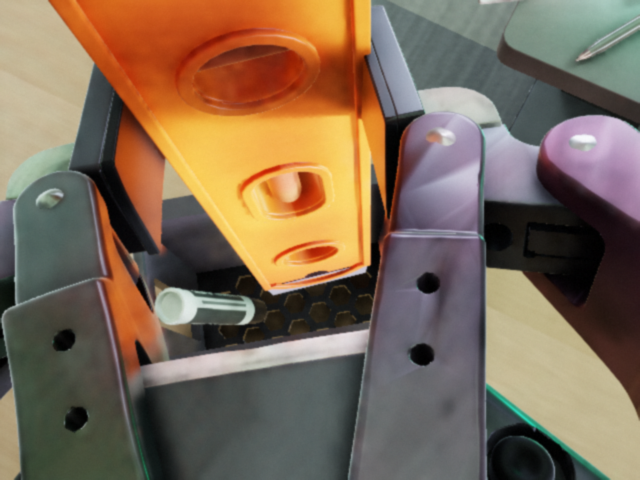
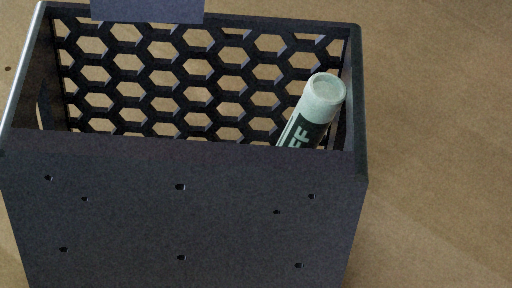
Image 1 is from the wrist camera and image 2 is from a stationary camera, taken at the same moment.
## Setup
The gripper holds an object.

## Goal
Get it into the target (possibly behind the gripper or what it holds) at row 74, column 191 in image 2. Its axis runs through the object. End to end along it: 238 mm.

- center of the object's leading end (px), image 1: (315,274)
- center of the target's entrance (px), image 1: (276,267)
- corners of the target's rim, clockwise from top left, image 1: (138,224), (393,180), (421,313), (152,359)
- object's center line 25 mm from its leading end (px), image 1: (312,262)
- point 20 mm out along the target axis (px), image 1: (272,258)
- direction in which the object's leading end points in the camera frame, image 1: [0.04, 0.26, 0.97]
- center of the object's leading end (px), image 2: (146,14)
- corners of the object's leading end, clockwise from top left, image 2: (90,4), (203,8), (202,24), (88,20)
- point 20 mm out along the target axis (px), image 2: (191,37)
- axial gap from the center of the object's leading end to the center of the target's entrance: 20 mm
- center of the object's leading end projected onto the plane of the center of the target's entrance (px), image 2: (148,52)
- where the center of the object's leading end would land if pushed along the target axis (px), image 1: (317,282)
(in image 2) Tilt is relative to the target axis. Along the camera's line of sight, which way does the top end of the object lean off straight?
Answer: Toward the camera
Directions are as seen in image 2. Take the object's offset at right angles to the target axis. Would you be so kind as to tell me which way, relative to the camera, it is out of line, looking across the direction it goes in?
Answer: Away from the camera
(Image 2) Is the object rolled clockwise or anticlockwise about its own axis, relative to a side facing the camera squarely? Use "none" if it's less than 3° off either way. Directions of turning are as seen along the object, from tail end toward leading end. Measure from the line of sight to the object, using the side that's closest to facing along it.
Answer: clockwise
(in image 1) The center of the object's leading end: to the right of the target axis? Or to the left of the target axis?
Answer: right
